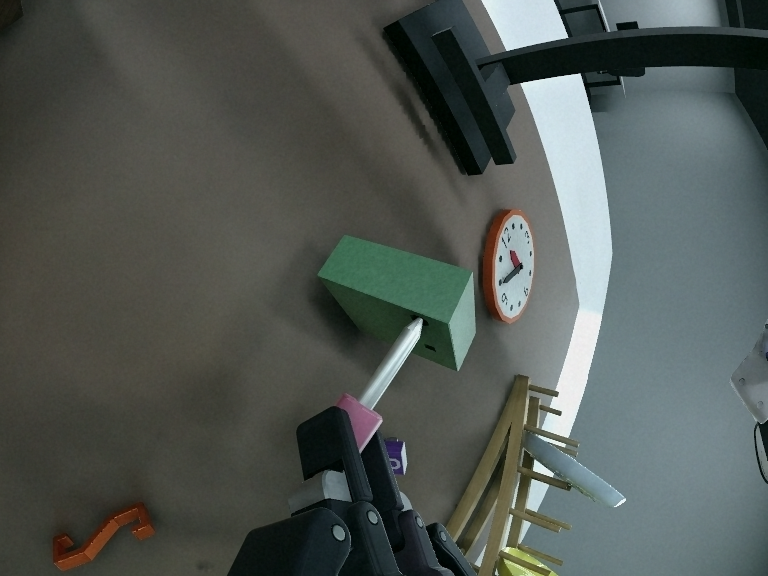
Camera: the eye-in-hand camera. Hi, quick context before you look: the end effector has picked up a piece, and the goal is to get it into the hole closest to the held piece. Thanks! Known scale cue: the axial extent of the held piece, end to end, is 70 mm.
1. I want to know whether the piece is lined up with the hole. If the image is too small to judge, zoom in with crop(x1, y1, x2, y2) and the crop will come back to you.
crop(350, 280, 470, 400)
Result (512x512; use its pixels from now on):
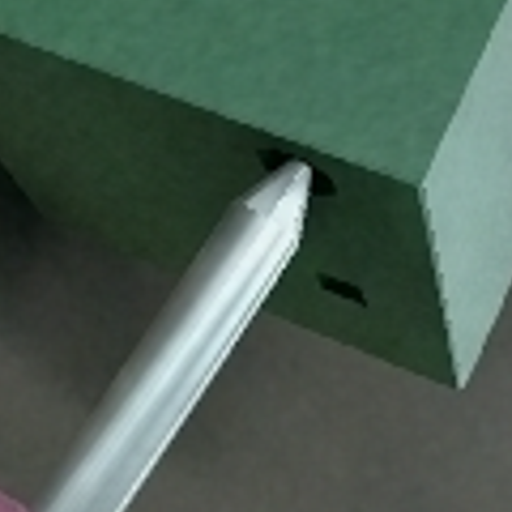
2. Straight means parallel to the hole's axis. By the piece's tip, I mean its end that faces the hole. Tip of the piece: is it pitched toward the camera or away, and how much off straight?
Toward, 5°
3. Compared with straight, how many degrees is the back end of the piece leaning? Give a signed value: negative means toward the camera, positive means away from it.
+5°
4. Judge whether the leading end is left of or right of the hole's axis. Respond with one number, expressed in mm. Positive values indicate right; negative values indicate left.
0.2
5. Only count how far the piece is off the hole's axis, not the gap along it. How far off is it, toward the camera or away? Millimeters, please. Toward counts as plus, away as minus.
+6.3 mm
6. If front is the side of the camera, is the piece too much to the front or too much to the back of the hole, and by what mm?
Too much to the front, 6.3 mm.
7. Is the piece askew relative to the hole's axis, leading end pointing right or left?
right
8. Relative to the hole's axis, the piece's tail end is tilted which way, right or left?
left
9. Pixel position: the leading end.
(302, 164)
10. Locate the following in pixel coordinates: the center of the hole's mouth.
(296, 172)
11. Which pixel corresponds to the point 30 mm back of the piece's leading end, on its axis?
(131, 426)
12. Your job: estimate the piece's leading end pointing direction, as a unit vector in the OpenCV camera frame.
[0.55, -0.79, 0.27]
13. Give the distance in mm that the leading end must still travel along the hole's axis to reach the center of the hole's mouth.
1.2 mm
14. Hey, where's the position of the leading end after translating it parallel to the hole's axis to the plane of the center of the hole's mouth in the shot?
(307, 154)
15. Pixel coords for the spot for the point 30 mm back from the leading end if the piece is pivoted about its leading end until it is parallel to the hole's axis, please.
(157, 438)
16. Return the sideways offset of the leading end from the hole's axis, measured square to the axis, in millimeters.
6.3 mm
